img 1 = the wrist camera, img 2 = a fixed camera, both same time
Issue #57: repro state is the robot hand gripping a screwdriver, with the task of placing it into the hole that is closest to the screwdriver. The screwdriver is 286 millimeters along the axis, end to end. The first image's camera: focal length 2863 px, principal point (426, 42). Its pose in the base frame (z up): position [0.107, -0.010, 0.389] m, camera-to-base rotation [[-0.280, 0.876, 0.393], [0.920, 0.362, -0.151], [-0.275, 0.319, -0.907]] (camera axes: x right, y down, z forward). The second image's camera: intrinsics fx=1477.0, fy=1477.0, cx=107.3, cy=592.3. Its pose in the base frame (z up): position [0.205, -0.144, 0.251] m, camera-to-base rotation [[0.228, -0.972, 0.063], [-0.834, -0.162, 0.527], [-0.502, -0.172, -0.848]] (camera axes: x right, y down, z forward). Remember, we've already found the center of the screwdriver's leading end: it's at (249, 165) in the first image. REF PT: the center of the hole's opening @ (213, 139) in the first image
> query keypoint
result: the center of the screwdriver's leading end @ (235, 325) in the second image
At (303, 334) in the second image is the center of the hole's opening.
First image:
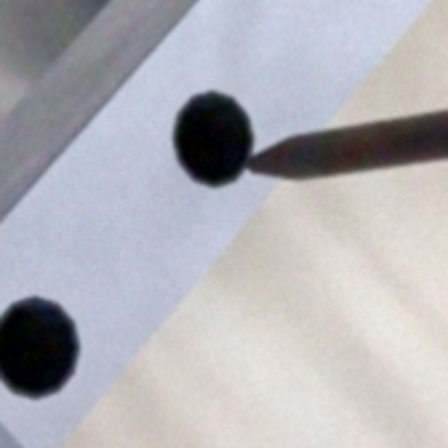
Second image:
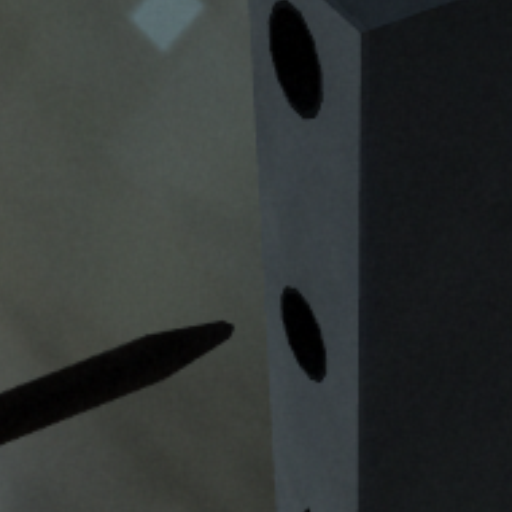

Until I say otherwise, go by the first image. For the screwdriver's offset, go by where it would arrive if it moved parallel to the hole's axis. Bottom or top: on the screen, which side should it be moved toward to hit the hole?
top

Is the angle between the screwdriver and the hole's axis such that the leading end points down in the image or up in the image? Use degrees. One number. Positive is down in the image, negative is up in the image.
0.8

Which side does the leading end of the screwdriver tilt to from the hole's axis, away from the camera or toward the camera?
Toward
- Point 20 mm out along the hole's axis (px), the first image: (315, 123)
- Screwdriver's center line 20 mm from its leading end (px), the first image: (363, 147)
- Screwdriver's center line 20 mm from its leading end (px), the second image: (58, 396)
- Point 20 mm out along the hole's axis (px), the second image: (128, 400)
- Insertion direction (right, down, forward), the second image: [0.92, -0.36, 0.16]
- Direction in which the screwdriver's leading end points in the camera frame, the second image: [0.92, -0.38, 0.10]
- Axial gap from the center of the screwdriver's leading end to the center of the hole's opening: 6.5 mm
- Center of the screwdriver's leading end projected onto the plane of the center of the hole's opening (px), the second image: (291, 304)
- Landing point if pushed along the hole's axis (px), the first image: (217, 170)

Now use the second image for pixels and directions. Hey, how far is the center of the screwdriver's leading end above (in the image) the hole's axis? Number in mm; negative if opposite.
3.3

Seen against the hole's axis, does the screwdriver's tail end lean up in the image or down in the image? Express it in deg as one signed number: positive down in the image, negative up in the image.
1.3
